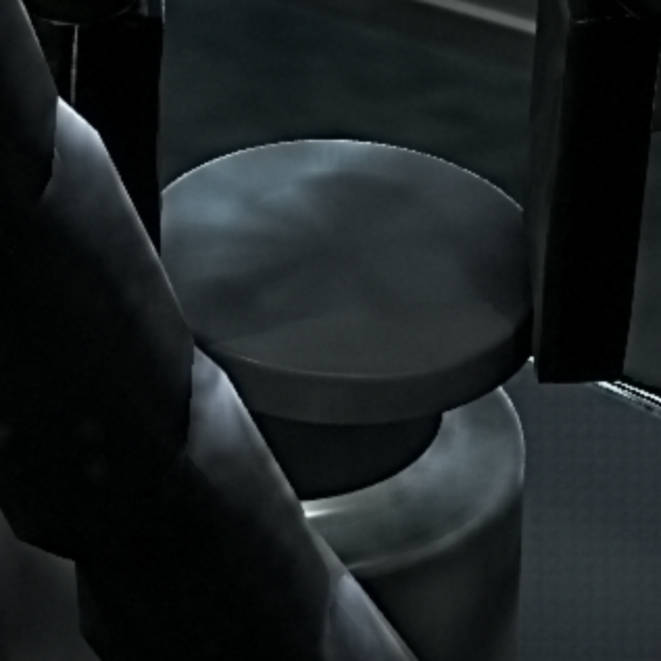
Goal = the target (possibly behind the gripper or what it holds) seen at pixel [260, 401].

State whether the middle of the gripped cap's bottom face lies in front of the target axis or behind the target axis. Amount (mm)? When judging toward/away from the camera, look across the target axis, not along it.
2.8 mm behind

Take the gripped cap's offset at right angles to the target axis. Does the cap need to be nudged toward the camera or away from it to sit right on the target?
Toward it

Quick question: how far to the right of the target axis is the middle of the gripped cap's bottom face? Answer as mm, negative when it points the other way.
5.9

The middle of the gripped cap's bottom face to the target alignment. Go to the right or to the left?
Left

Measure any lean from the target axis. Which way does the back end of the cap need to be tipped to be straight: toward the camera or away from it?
The back end needs to be tipped away from the camera.

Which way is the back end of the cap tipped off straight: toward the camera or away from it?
The back end is tipped toward the camera.

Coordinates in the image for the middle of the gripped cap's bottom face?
[337, 309]

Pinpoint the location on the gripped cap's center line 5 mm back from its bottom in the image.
[340, 259]

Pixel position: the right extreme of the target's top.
[456, 413]

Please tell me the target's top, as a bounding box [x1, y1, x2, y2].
[65, 300, 453, 508]

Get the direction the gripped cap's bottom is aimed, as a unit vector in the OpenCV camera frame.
[-0.06, 0.81, 0.59]

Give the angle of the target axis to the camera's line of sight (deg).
57.8

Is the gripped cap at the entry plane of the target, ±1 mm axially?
No

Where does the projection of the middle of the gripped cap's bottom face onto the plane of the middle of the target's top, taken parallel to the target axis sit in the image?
[332, 387]

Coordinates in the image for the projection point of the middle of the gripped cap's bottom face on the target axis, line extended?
[265, 322]
